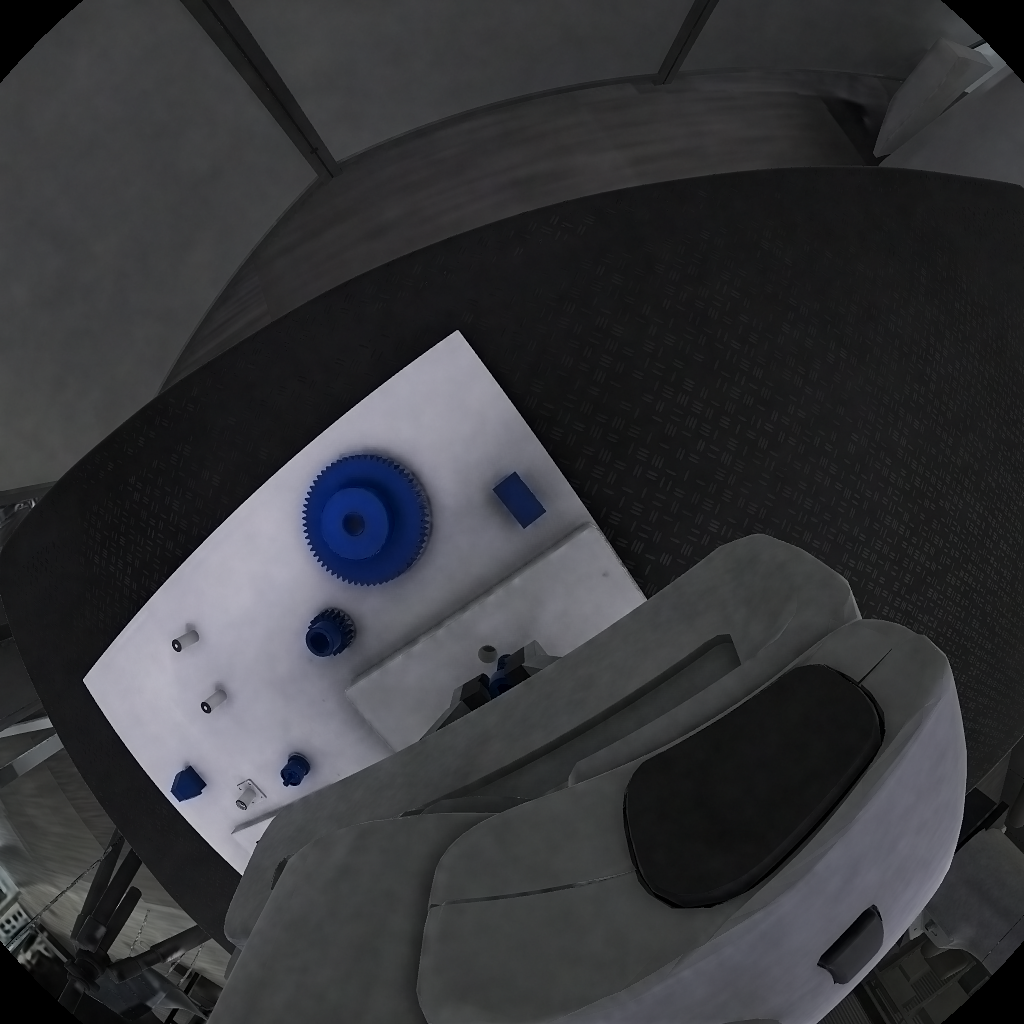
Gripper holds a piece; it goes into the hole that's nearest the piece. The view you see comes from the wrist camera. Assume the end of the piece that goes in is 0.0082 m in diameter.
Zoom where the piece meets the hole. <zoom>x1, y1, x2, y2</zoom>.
<zoom>450, 610, 550, 710</zoom>
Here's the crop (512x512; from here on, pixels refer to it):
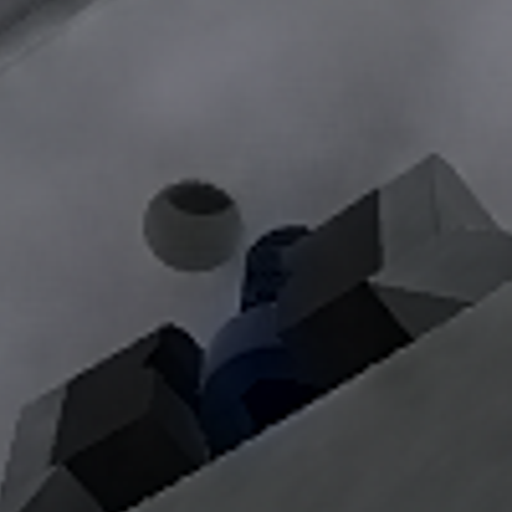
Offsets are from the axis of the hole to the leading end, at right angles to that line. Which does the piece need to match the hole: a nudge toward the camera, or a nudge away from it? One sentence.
It needs a nudge away from the camera.
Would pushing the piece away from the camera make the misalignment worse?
No
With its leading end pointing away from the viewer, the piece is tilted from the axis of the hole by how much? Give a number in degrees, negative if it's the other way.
-1
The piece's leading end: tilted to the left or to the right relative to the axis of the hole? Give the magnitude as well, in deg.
right, 1°
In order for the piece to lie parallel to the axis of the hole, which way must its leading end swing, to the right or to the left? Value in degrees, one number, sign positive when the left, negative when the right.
+1
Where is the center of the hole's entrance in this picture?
[193, 227]
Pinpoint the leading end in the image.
[292, 266]
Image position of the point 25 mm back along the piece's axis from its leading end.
[281, 400]
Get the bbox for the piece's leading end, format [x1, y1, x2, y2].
[245, 224, 339, 307]
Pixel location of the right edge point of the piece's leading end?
[340, 271]
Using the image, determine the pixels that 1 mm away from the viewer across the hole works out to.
9.9
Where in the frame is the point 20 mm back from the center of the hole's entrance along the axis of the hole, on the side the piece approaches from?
[178, 319]
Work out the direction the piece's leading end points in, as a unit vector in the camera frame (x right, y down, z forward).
[0.02, -0.11, 0.99]
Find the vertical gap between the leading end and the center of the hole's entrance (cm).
1.1 cm
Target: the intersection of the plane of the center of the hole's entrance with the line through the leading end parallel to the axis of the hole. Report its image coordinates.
[295, 218]
